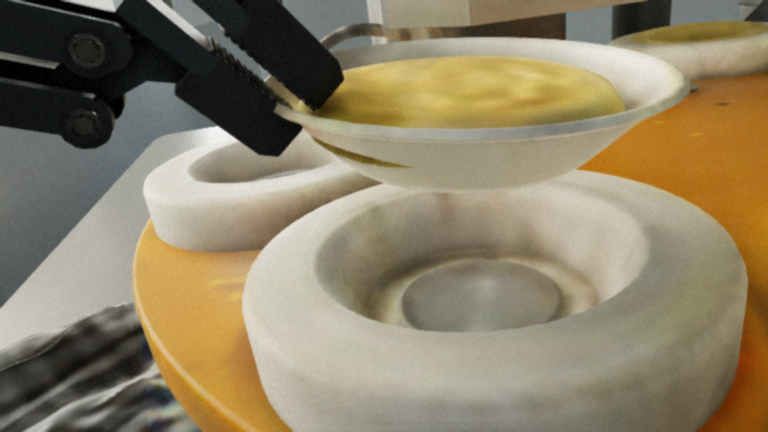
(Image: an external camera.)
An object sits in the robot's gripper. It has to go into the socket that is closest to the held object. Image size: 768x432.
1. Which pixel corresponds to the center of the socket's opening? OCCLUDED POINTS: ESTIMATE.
[470, 239]
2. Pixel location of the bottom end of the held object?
[461, 145]
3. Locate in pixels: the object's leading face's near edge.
[464, 197]
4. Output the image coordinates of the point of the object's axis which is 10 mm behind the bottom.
[462, 95]
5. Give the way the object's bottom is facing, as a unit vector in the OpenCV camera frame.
[0.05, 0.90, 0.44]
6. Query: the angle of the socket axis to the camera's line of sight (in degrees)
64°
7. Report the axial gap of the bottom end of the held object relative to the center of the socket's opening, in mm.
23.9 mm
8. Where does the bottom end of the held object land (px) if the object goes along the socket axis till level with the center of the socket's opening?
[469, 252]
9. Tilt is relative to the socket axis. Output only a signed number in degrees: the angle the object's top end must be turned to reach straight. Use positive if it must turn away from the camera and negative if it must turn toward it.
3
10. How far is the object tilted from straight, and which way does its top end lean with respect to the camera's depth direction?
3 degrees, top end toward the camera
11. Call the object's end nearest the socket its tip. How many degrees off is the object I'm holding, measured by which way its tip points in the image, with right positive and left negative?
-5°
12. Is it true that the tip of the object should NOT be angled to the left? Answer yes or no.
yes
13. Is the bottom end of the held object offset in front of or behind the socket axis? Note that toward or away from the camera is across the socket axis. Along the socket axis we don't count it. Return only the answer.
In front
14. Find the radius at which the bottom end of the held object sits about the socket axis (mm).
6.5 mm
